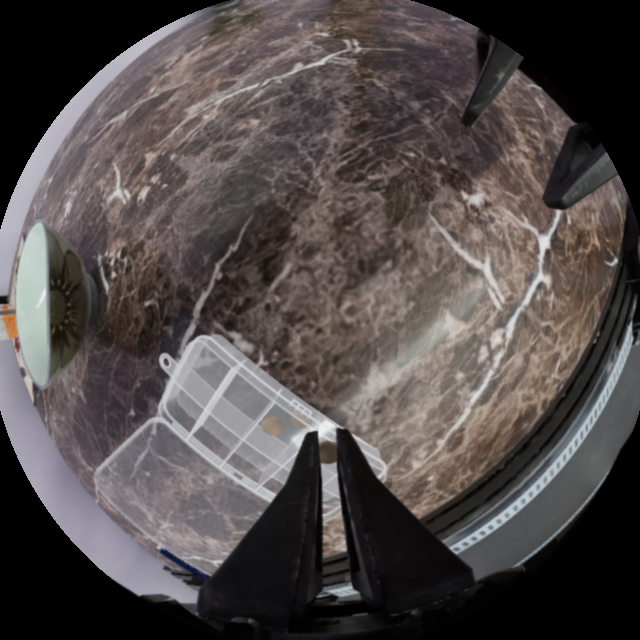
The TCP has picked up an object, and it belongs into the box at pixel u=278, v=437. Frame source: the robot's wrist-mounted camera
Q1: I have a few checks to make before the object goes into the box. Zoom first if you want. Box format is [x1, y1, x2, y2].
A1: [240, 270, 530, 560]
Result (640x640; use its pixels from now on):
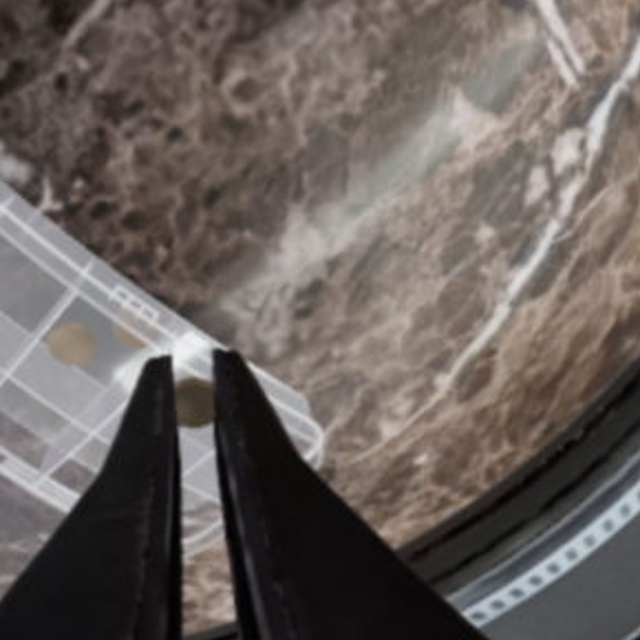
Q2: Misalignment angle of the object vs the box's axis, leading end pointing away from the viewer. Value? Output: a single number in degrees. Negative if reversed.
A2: 2.6
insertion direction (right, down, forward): [0.06, -0.09, 0.99]
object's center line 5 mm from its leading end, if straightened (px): (192, 409)
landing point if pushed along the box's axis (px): (193, 386)
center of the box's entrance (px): (84, 369)
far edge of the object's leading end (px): (187, 416)
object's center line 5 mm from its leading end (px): (194, 409)
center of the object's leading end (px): (193, 395)
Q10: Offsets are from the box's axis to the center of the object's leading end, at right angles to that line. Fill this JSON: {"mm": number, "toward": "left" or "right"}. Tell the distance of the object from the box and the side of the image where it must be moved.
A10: {"mm": 24.3, "toward": "left"}
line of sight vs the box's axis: 37.0°
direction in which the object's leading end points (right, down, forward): [-0.01, -0.05, 1.00]
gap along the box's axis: 3.4 mm
